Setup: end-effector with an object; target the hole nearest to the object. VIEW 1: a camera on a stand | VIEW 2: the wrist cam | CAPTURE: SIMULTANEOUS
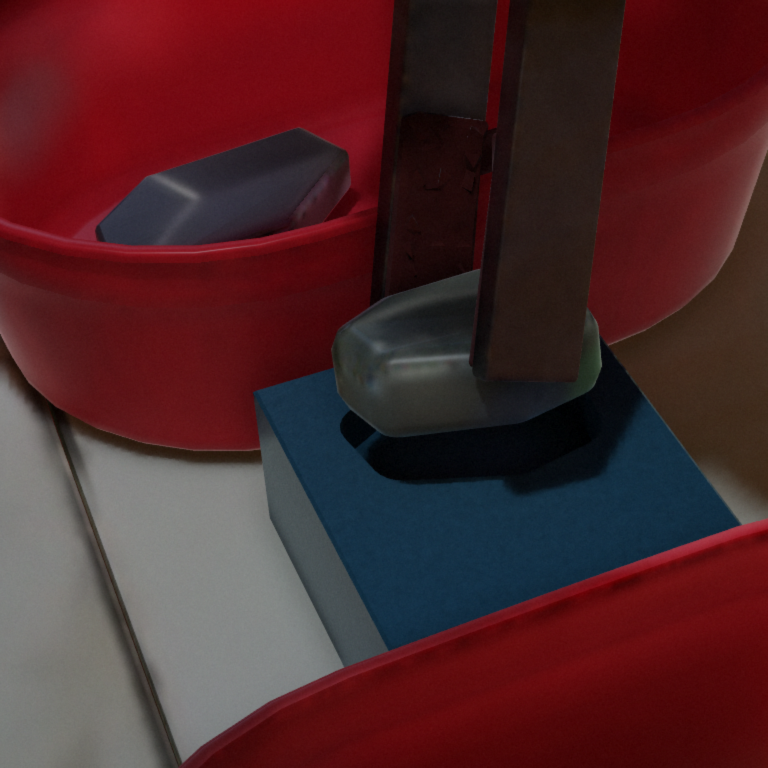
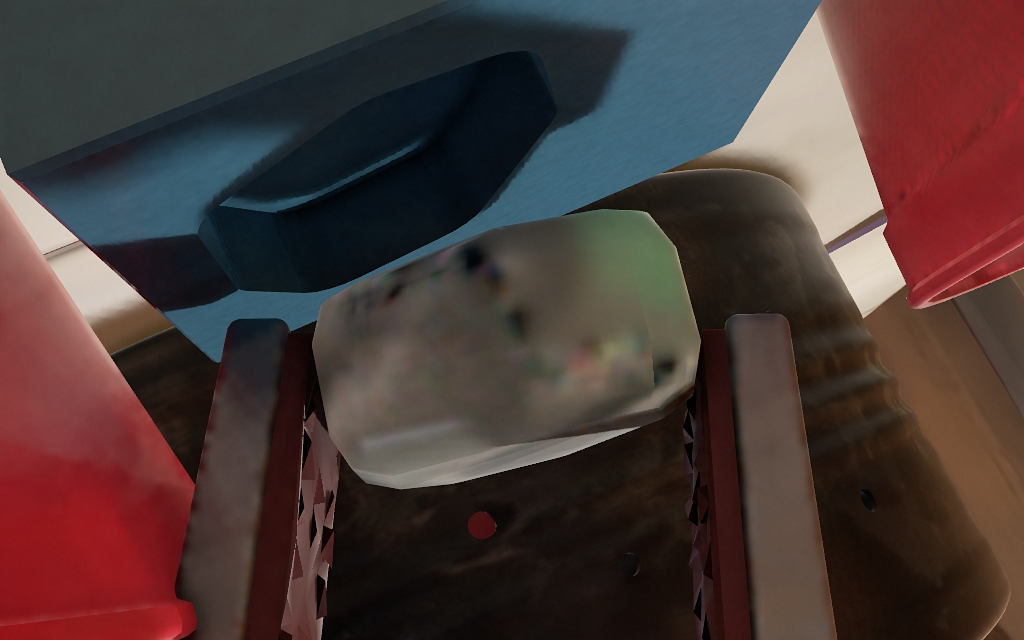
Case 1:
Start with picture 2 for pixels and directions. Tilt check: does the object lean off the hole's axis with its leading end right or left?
right
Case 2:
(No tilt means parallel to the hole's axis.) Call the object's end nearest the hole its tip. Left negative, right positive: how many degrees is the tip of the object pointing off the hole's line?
11.5°
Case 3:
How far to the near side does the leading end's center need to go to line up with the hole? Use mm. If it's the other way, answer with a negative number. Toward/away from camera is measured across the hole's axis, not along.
2.2
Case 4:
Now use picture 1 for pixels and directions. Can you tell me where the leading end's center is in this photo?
(471, 395)
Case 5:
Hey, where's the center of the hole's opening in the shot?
(470, 419)
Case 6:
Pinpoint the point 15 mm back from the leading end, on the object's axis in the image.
(461, 322)
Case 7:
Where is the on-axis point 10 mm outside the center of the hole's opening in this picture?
(468, 379)
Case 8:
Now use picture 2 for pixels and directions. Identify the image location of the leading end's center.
(487, 280)
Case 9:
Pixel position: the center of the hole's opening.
(390, 194)
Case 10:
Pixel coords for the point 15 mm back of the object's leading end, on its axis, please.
(523, 432)
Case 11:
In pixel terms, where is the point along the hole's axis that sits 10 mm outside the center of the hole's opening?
(432, 287)
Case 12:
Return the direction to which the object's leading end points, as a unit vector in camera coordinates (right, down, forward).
[-0.23, -0.96, 0.19]
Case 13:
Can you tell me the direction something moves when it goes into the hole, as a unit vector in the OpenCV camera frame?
[-0.42, -0.89, 0.18]
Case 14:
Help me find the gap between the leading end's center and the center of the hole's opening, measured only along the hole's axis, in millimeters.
11.1 mm
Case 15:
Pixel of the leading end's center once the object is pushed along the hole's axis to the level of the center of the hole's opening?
(441, 179)
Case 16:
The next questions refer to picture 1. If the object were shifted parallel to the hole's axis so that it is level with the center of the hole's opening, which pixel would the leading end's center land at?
(473, 440)
